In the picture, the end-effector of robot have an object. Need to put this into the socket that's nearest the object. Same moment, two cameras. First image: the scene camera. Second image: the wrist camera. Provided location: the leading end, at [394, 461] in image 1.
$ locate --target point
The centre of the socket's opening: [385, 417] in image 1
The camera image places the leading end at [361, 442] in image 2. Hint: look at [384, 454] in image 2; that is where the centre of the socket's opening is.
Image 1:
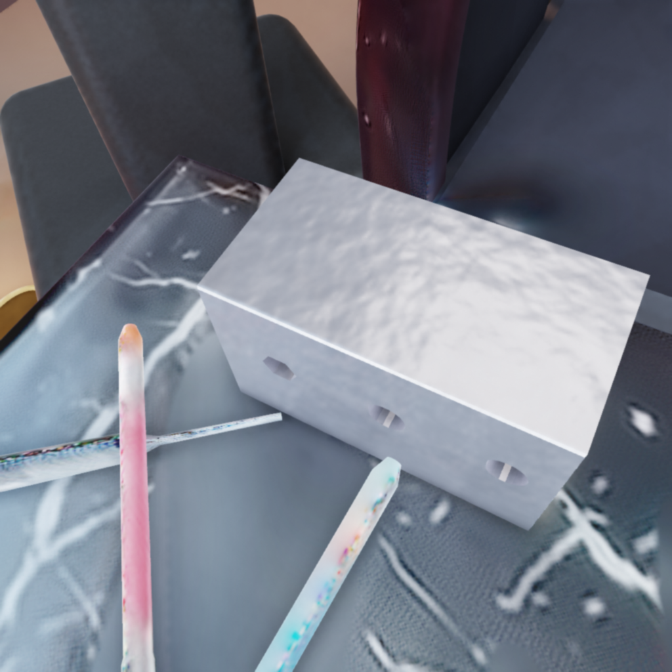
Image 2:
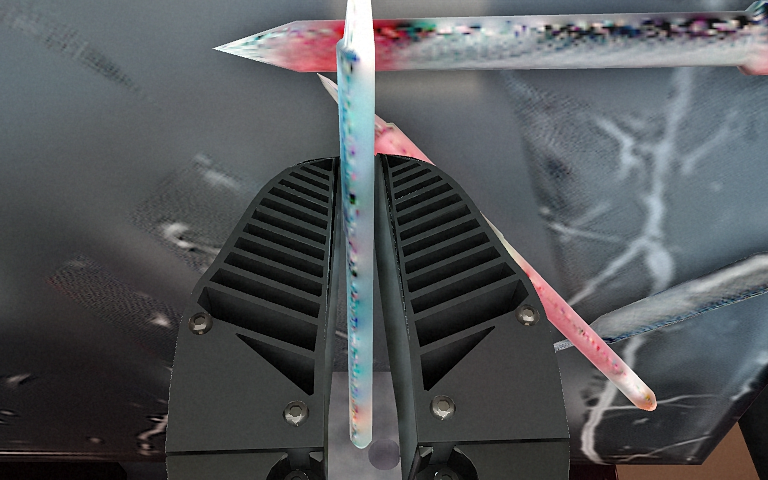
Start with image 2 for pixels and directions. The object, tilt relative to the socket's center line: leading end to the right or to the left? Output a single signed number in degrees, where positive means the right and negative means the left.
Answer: -3.8

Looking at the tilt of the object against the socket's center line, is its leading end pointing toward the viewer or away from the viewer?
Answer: toward

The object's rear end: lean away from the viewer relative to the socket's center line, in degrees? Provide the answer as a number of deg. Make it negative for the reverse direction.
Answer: +3.7

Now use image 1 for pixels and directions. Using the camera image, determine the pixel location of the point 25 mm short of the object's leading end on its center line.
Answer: [341, 553]

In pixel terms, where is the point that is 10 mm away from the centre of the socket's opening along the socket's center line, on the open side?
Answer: [367, 450]

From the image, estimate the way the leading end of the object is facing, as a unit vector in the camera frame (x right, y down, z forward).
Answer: [0.52, -0.77, 0.36]

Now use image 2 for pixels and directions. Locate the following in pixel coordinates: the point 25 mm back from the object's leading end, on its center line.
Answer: [361, 399]

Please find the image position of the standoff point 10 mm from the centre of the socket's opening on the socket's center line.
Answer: [383, 441]

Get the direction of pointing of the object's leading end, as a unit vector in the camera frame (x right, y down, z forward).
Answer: [-0.02, 0.72, 0.69]

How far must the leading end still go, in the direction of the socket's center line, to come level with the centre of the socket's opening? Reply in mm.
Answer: 9.8 mm

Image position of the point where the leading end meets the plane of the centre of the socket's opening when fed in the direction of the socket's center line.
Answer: [363, 455]

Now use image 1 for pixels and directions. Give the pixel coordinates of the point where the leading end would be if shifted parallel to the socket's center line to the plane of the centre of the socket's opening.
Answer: [410, 428]

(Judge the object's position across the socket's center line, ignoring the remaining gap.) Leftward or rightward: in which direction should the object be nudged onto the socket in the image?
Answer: Leftward
